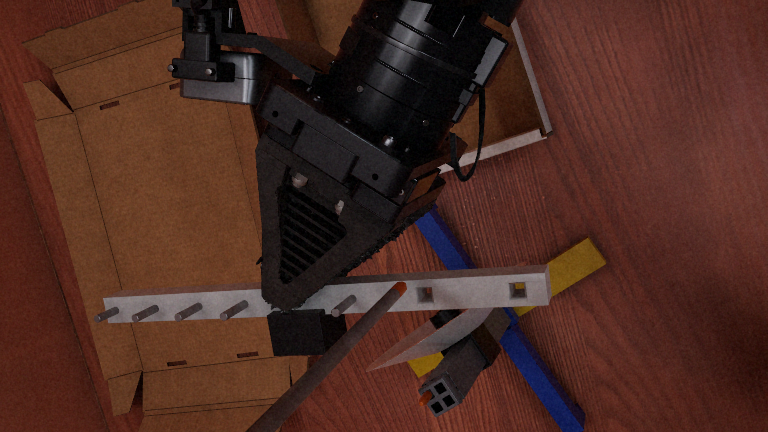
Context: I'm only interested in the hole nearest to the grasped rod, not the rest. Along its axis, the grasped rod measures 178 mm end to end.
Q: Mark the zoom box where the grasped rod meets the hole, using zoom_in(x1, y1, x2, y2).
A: zoom_in(350, 210, 450, 310)
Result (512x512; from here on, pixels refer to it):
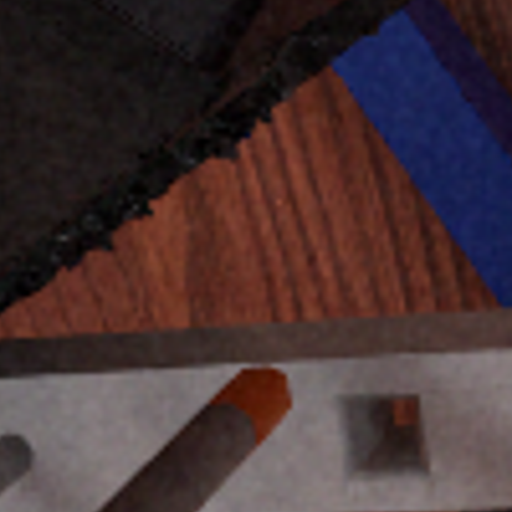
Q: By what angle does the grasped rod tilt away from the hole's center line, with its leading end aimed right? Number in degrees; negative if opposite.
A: -1
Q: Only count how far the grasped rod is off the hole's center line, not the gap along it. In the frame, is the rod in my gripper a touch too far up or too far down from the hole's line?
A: up
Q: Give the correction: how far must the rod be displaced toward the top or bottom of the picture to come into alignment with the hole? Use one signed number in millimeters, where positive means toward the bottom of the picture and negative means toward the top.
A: +8.2 mm
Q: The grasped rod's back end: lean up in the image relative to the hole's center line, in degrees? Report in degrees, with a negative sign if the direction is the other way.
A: -1
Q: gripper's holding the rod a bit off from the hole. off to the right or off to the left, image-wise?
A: to the left
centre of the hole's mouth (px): (382, 436)
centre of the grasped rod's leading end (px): (274, 382)
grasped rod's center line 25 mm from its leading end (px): (181, 478)
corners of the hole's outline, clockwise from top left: (341, 402), (413, 398), (423, 471), (351, 475)
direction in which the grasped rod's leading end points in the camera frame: [0.30, -0.19, 0.93]
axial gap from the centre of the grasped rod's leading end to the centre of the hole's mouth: 14.6 mm
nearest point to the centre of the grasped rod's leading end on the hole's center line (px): (334, 486)
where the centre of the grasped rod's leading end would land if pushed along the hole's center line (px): (324, 338)
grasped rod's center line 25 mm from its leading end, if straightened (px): (175, 469)
